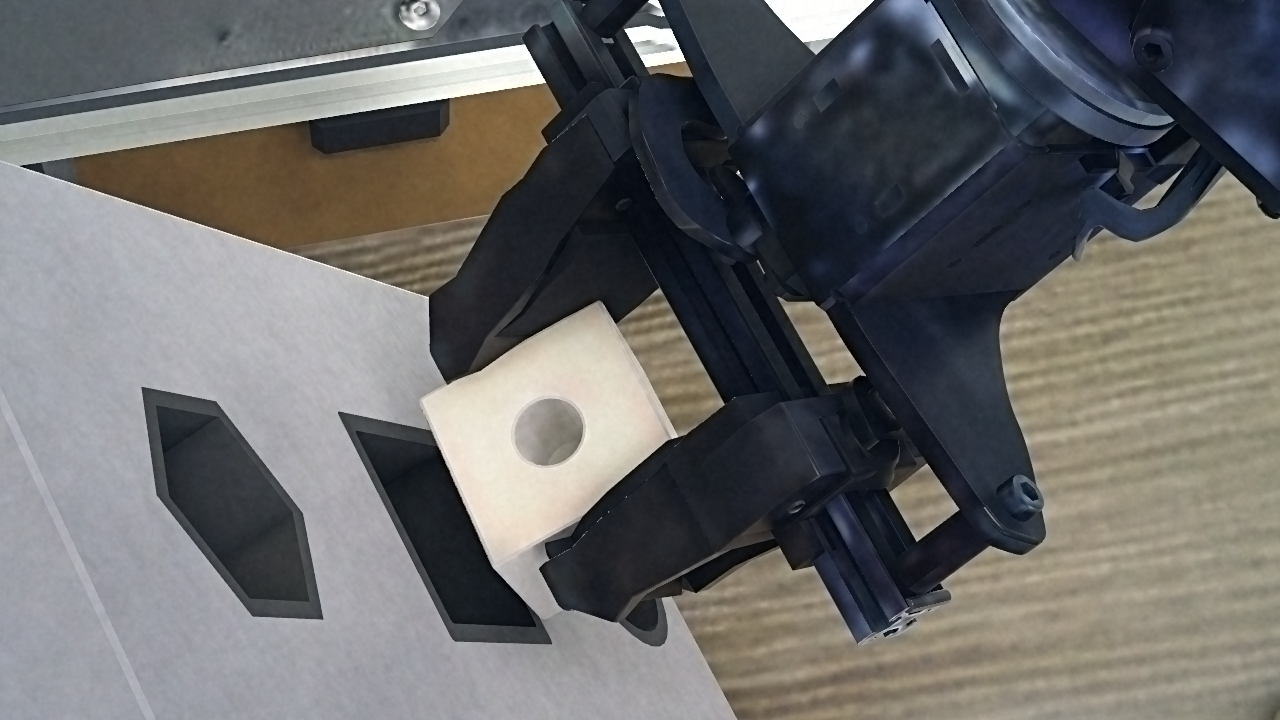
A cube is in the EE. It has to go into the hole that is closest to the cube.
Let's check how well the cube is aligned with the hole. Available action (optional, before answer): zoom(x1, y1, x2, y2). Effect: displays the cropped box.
zoom(330, 190, 860, 720)
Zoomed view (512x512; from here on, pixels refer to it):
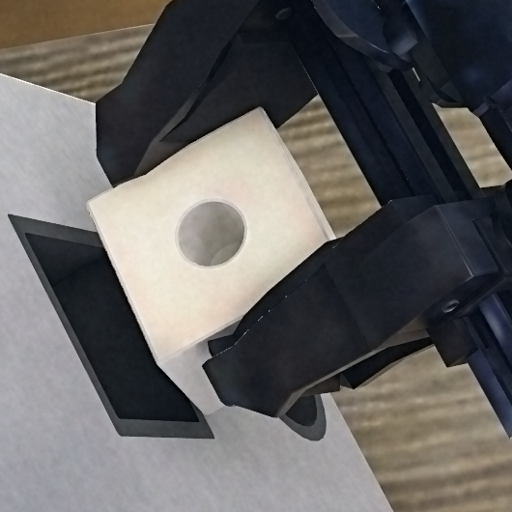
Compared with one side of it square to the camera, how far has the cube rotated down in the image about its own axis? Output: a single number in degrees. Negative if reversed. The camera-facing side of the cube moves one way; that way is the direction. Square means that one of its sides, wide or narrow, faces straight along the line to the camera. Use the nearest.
-23
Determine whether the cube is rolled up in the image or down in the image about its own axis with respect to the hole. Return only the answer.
up
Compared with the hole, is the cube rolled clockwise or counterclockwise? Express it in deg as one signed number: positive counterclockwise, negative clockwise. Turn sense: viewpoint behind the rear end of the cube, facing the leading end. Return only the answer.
-8
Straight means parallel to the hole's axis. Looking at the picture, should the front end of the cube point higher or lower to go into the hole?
lower
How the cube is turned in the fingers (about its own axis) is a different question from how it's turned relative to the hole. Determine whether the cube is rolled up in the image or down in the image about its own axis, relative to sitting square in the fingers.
up
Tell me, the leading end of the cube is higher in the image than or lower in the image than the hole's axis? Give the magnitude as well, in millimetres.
0 mm
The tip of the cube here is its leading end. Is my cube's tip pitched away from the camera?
No.
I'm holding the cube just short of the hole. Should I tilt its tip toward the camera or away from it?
Away from the camera.
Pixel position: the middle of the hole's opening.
[114, 329]
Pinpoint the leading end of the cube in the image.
[143, 312]
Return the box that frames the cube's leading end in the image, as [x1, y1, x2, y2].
[79, 203, 205, 417]
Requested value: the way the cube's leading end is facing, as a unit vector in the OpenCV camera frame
[-0.88, 0.47, 0.02]
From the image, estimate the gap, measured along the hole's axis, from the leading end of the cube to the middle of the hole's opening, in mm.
5
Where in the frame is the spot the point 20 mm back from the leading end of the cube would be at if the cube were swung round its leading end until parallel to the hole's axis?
[252, 243]
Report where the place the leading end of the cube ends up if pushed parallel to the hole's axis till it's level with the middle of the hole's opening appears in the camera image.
[114, 331]
